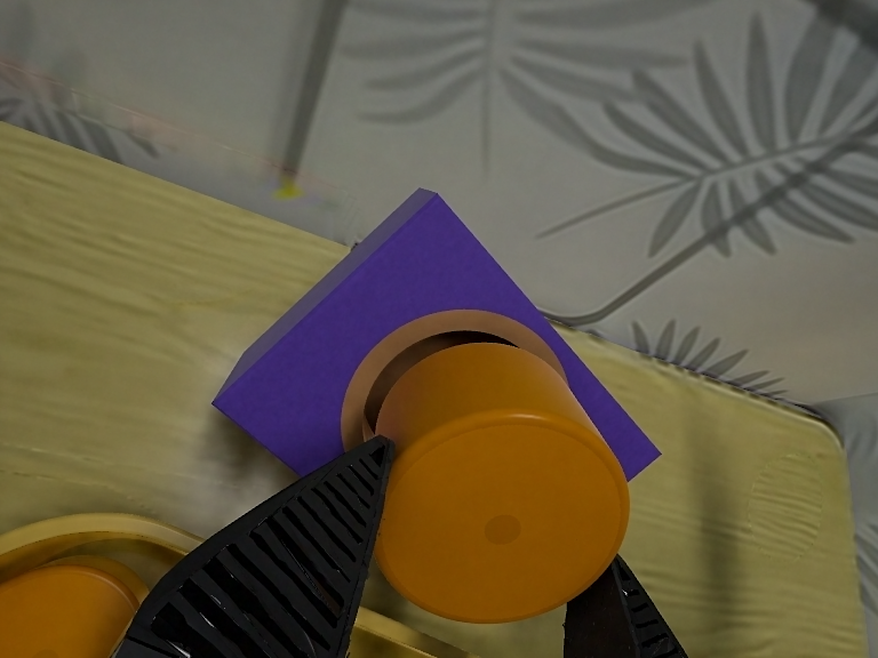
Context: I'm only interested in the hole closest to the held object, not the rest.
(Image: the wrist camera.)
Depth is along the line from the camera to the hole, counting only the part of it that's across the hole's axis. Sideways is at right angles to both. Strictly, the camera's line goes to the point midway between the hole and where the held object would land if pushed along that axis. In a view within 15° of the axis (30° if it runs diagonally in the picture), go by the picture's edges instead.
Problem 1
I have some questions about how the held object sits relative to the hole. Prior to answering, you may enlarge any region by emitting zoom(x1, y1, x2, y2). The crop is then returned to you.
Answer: zoom(340, 180, 690, 530)
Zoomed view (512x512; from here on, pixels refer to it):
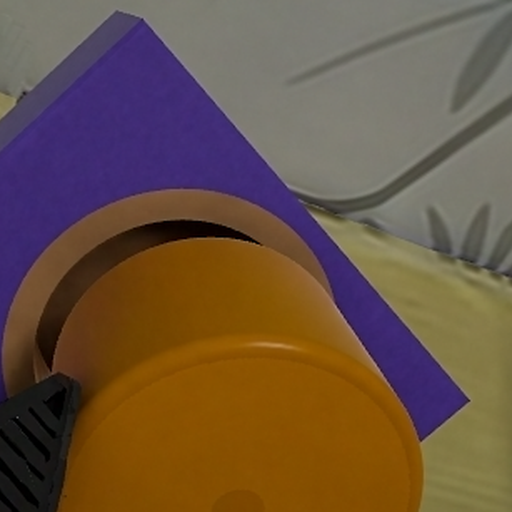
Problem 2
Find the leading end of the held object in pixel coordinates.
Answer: (200, 370)
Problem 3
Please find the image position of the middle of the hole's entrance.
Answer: (174, 354)
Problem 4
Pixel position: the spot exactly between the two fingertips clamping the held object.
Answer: (223, 443)
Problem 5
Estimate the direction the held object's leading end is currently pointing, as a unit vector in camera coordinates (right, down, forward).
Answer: [-0.08, -0.35, 0.93]
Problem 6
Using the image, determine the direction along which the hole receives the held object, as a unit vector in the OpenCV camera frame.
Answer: [-0.14, -0.28, 0.95]
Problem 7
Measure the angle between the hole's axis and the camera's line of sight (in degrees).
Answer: 28 deg
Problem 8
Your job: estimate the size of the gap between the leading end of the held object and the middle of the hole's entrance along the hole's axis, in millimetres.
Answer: 14.4 mm
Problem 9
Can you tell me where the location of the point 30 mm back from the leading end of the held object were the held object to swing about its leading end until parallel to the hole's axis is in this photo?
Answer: (242, 466)
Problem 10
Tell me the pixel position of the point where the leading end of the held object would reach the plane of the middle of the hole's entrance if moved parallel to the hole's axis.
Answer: (185, 336)
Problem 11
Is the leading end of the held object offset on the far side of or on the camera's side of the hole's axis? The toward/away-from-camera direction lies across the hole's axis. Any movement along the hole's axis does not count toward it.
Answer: Camera's side
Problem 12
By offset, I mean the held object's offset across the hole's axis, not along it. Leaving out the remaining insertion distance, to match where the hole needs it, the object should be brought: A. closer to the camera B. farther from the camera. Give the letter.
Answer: B
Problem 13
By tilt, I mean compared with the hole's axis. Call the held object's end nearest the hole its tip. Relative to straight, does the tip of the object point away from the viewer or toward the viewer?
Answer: toward
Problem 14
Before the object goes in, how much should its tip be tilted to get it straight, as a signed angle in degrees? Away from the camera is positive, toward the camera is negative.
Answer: +2°
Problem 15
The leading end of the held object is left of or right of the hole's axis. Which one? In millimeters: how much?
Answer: Right, 3.3 mm
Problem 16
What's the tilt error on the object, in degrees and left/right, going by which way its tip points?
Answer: 5° right
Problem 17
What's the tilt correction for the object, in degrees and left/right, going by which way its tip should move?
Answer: 5° left
